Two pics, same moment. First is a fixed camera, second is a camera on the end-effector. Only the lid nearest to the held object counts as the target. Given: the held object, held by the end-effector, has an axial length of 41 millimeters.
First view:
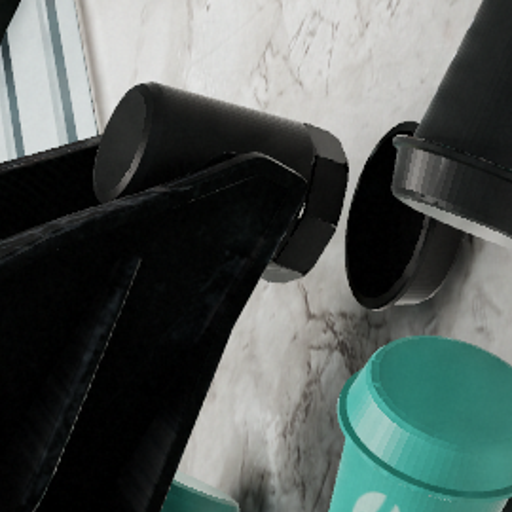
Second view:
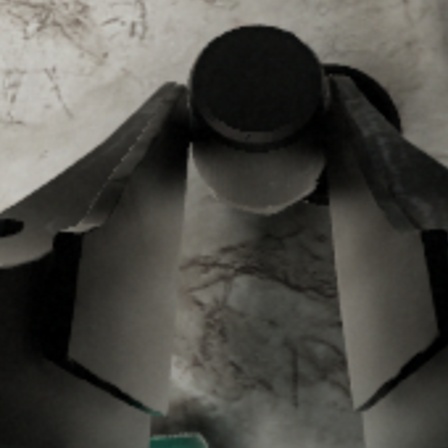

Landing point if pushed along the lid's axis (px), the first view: (345, 218)
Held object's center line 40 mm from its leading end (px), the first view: (124, 143)
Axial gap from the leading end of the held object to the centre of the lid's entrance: 0.0081 m
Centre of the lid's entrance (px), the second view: (330, 132)
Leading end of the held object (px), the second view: (260, 151)
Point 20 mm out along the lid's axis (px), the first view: (292, 191)
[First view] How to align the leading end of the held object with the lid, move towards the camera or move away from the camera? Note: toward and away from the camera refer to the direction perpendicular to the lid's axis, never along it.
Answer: Towards
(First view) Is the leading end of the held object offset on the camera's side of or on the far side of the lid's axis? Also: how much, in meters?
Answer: Far side, 0.0183 m
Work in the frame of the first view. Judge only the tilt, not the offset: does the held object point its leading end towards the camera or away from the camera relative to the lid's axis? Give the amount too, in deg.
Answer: Away, 1.1 deg
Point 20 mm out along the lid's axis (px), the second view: (337, 110)
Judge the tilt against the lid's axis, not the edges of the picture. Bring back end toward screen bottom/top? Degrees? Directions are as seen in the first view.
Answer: Toward screen bottom, 5.7°
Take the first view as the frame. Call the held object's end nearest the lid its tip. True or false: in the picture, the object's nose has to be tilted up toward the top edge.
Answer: True
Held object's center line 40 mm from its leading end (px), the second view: (256, 82)
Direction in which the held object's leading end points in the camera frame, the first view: [0.84, 0.30, 0.46]
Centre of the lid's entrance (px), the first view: (387, 214)
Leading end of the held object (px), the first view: (308, 209)
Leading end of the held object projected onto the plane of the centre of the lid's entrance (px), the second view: (260, 159)
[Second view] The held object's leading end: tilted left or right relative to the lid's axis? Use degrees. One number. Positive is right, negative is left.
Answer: 0.3
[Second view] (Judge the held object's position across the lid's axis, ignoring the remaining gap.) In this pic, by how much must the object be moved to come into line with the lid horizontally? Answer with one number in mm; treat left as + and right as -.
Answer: -17.2 mm
